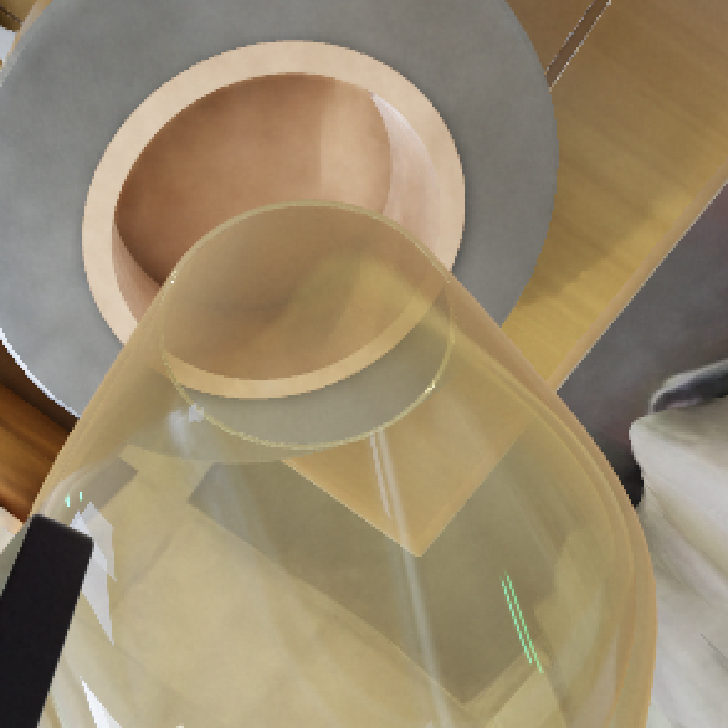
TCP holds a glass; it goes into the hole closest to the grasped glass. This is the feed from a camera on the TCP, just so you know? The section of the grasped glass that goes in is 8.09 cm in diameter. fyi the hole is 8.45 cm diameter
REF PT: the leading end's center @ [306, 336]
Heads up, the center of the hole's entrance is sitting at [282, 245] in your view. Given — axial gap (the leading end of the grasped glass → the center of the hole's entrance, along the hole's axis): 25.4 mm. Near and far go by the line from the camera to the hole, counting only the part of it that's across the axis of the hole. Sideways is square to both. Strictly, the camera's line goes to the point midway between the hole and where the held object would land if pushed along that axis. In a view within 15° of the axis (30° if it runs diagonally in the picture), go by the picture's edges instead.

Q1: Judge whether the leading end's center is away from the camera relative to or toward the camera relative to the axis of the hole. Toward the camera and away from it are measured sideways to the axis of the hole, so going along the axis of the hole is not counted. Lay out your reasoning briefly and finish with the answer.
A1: Leading end at [306, 336], hole at [282, 245]
Gap along the axis ≈ 25.4 mm
Pushed straight in, it lands at [282, 283]
Its miss has a component of 34.6 px away from the camera
Scale that way ≈ 3.35 px/mm
Offset = 34.6 / 3.35 = 10.3 mm
=> Away
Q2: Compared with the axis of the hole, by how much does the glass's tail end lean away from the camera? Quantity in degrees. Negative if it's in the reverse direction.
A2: -5
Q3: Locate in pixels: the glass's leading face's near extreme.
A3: [248, 208]
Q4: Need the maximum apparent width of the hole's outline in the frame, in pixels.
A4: 338 px
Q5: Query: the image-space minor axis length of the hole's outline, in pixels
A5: 297 px
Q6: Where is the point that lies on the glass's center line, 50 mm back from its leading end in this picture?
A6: [316, 497]
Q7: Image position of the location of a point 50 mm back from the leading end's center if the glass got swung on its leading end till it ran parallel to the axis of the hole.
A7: [375, 493]
